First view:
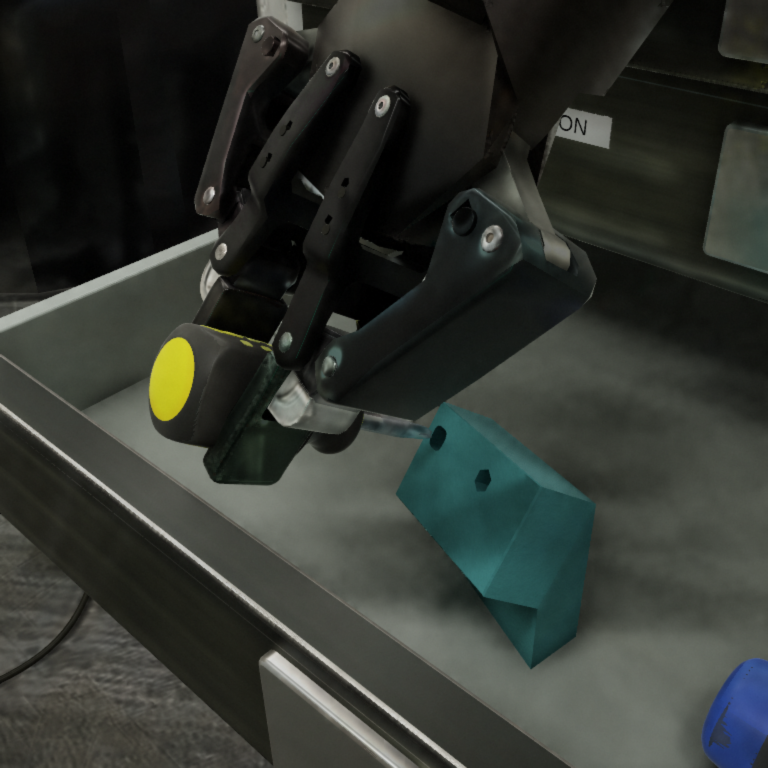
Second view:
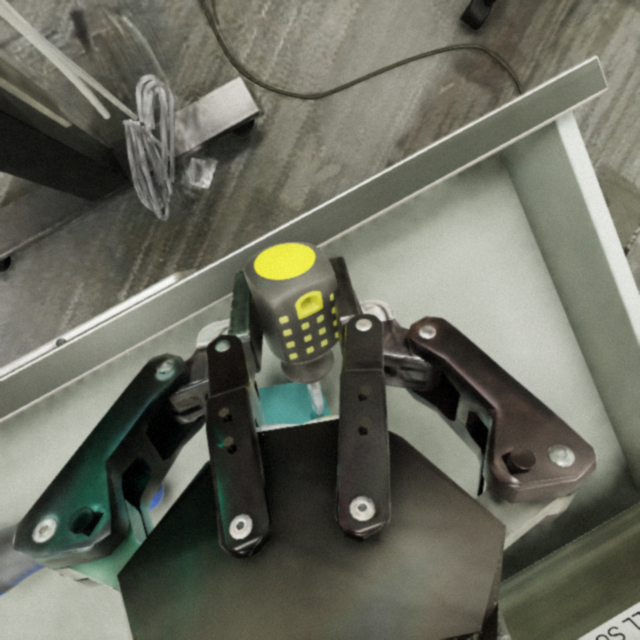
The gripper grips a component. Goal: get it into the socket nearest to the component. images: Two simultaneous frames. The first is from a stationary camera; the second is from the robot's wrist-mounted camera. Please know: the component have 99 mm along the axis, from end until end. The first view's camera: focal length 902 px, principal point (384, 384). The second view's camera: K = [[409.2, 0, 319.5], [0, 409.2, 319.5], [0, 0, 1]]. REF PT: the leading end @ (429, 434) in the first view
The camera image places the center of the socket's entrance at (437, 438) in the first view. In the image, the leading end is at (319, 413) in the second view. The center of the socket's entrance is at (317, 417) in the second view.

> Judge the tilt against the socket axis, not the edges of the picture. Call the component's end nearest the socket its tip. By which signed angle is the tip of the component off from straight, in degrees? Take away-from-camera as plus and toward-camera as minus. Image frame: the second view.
+3.5°
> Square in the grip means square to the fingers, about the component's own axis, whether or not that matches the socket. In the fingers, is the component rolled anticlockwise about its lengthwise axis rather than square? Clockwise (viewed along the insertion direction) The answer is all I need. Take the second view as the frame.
Yes
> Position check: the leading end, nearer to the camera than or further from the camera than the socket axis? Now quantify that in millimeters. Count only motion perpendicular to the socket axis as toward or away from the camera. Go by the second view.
0 mm
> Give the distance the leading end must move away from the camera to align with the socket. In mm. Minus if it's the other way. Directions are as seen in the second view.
0
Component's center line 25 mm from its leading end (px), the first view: (374, 422)
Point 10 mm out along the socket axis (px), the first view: (413, 430)
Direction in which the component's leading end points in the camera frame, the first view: [0.72, 0.19, 0.67]
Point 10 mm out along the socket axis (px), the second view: (319, 405)
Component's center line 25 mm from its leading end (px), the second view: (313, 384)
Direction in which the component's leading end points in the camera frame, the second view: [0.13, 0.71, 0.69]
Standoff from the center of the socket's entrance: 3 mm
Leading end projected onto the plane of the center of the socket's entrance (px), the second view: (319, 417)
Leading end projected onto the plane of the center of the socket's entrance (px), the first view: (437, 436)
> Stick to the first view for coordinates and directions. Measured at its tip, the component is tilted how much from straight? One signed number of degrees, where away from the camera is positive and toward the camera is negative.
+11.1°
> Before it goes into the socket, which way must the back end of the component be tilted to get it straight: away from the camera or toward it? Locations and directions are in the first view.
The back end must be tilted 11.1° away from the camera.
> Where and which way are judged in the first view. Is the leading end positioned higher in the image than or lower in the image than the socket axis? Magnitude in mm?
0 mm
